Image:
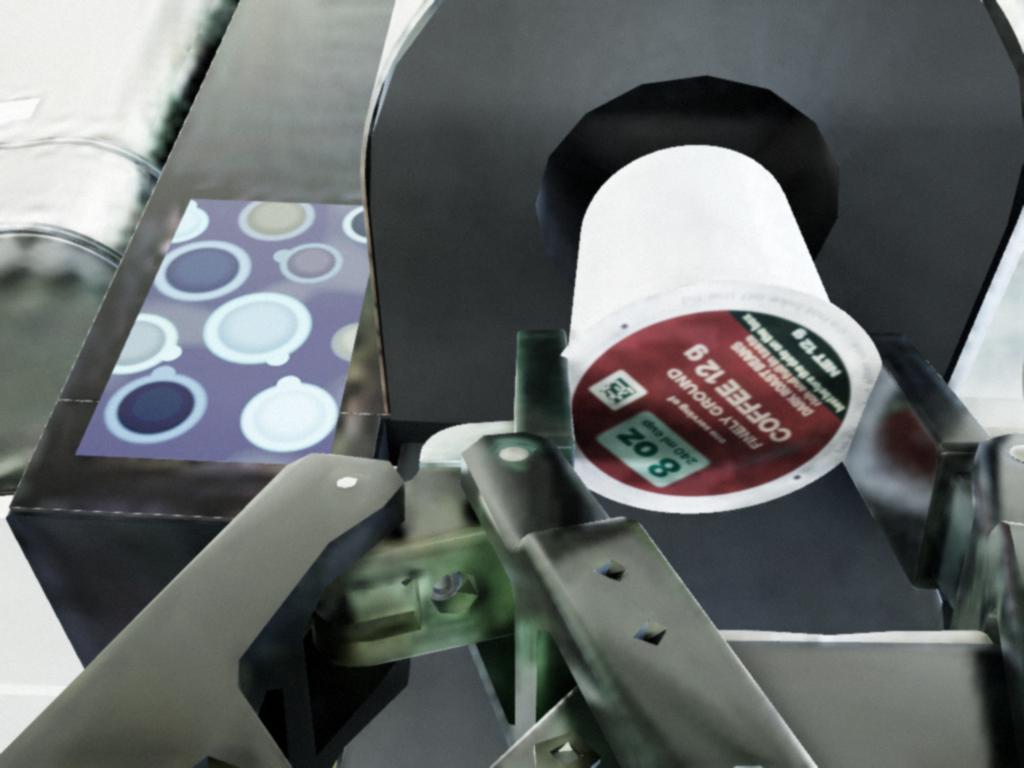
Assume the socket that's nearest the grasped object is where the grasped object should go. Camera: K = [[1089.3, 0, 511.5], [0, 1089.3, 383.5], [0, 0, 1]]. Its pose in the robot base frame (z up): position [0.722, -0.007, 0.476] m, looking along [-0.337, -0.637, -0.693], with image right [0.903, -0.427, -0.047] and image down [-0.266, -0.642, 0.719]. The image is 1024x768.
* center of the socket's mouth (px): (685, 209)
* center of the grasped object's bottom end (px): (682, 225)
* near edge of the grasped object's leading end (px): (673, 140)
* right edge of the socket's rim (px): (841, 189)
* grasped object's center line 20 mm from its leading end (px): (693, 300)
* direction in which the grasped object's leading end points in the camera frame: [0.02, -0.72, 0.69]
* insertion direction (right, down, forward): [0.05, -0.72, 0.69]
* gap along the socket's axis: 9.8 mm
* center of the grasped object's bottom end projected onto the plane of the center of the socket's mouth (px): (679, 192)
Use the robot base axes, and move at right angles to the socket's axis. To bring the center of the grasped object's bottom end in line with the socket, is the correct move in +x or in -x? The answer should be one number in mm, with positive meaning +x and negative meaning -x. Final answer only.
-0.2
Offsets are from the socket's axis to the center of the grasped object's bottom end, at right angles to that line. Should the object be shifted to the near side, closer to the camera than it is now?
No
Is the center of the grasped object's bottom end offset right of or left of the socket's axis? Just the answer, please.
left
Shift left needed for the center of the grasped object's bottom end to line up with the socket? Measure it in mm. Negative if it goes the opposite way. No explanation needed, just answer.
-0.9
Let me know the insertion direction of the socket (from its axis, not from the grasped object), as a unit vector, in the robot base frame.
[0.00, 0.00, -1.00]
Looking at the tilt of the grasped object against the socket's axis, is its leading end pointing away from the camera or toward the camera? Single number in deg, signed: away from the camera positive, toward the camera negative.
0
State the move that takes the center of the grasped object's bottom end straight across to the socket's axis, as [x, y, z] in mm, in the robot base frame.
[-0.2, -4.2, 0.0]
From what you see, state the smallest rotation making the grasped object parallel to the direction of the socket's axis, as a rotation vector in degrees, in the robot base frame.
[-1, -1, 0]
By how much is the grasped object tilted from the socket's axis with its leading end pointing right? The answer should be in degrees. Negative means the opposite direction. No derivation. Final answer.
-1
